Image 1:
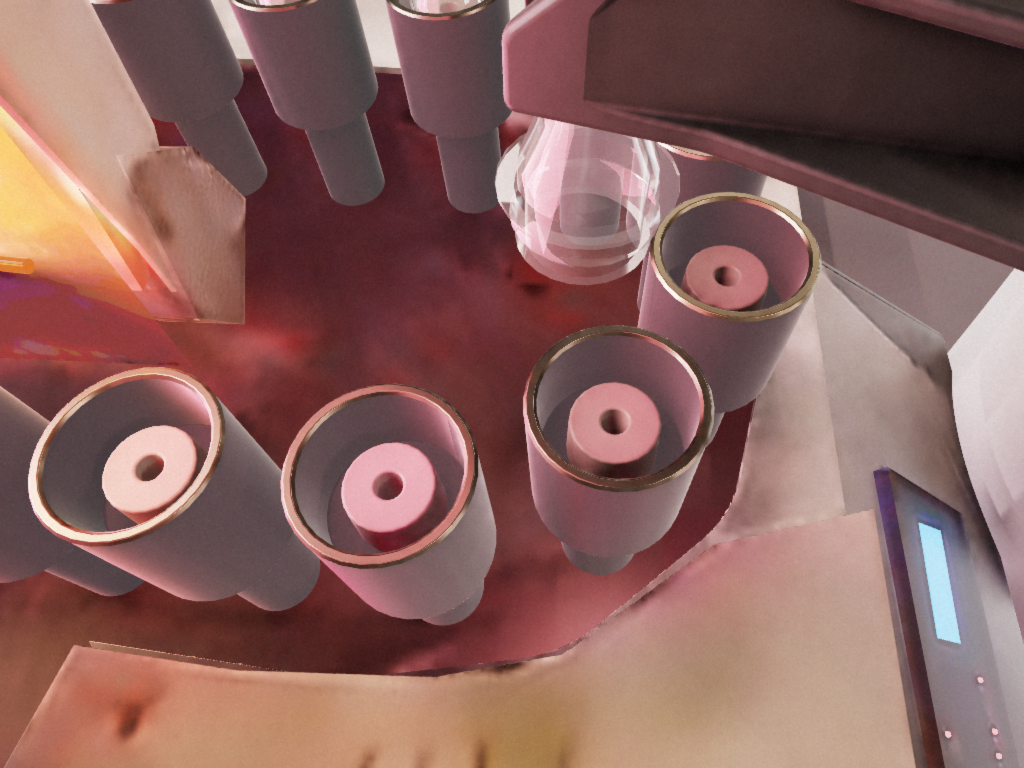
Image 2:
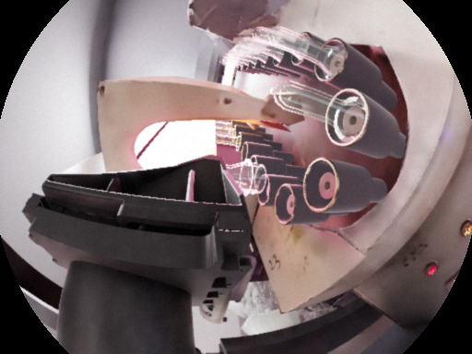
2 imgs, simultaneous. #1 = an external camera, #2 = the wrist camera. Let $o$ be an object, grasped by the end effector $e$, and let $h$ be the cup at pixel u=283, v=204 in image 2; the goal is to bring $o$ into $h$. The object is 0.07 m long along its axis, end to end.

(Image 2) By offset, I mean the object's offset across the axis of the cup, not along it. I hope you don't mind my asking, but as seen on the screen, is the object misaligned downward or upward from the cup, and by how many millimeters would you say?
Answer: Upward, 21.4 mm
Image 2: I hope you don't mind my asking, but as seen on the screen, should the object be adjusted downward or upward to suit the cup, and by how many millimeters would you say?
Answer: Downward, 21.4 mm
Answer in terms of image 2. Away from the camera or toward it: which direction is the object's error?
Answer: Toward the camera.
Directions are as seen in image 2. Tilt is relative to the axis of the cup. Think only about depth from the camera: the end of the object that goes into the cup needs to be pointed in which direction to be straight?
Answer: Toward the camera
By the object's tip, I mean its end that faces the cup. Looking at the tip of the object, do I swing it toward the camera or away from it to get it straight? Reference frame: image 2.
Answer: Toward
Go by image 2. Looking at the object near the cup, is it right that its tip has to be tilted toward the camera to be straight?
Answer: Yes
